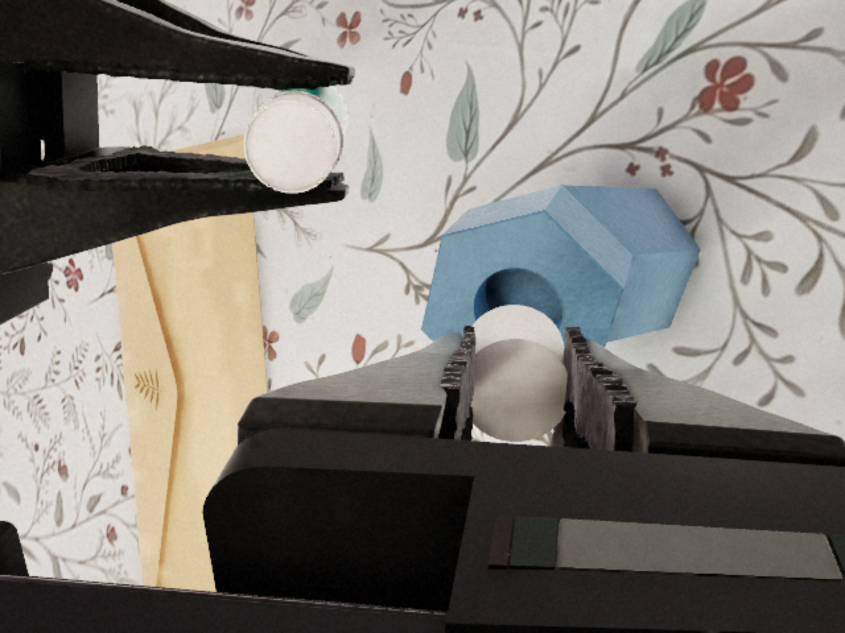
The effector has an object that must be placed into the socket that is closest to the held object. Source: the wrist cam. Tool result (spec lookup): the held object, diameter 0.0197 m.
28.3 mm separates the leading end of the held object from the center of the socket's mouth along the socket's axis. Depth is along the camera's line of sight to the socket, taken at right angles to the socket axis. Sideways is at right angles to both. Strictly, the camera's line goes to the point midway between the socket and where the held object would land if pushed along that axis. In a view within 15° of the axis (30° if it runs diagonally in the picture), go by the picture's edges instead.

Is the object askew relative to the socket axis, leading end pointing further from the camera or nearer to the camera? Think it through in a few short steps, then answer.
Leading end at (513, 352)
20 mm back along its center line: (514, 390)
If it were straight, that would be at (491, 395)
The difference has a component of 14.3 px nearer to the camera
At about 5.0 px/mm, that's 14.3 / 5.0 = 2.9 mm
Its tail end leans asin(2.9 / 20) = 8° that way, so its leading end points further from the camera
=> Further
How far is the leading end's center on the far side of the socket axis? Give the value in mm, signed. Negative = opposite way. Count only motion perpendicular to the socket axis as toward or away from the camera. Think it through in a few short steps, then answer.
Leading end at (513, 352), socket at (517, 311)
Gap along the axis ≈ 28.3 mm
Pushed straight in, it lands at (538, 304)
Its miss has a component of 15.3 px nearer to the camera
Scale that way ≈ 4.07 px/mm
Offset = 15.3 / 4.07 = 3.8 mm
=> -3.8
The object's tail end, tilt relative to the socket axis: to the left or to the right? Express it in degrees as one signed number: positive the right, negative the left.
+9
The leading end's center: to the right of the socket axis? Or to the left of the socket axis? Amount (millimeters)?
Right, 3.5 mm
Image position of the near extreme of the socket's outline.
(537, 273)
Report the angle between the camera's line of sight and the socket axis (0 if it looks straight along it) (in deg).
23 degrees
